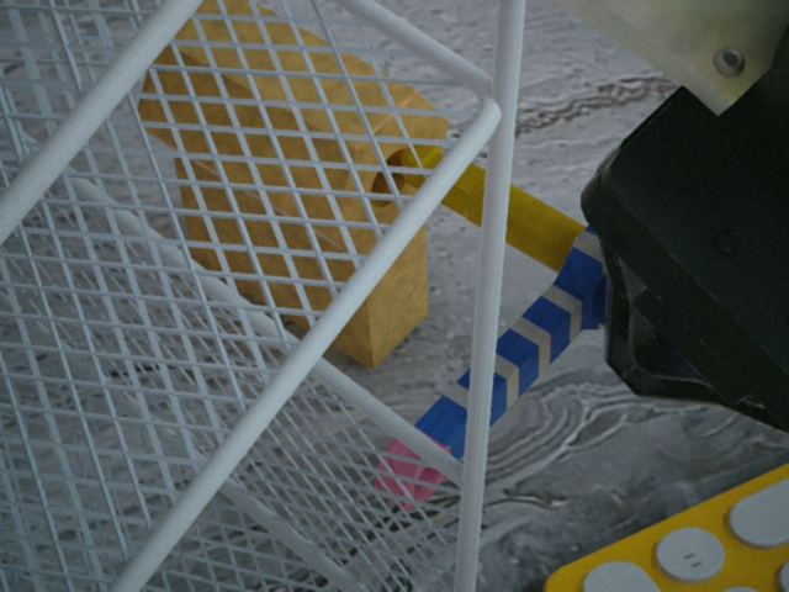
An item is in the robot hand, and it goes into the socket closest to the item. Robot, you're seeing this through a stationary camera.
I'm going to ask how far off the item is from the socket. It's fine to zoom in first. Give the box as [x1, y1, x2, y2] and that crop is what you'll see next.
[330, 30, 610, 310]
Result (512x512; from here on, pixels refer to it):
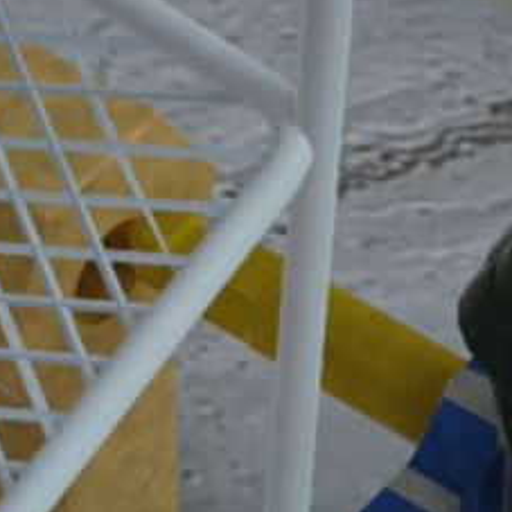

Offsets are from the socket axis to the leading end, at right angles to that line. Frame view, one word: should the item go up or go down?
down

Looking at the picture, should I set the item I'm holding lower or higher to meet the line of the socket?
lower

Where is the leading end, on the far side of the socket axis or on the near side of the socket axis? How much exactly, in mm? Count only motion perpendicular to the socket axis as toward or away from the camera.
Far side, 2 mm

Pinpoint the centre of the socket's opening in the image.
[111, 272]

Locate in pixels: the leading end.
[144, 230]

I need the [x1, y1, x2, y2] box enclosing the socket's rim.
[73, 218, 148, 326]

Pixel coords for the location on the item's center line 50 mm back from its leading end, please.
[471, 420]

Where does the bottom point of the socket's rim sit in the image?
[82, 325]

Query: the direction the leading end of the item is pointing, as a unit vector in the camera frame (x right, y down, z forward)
[-0.77, -0.48, 0.42]

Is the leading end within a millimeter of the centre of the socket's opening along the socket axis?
Yes

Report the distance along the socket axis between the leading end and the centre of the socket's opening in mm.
0 mm

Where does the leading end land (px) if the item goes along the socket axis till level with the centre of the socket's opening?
[143, 230]

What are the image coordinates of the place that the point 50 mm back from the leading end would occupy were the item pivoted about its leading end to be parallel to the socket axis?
[474, 414]
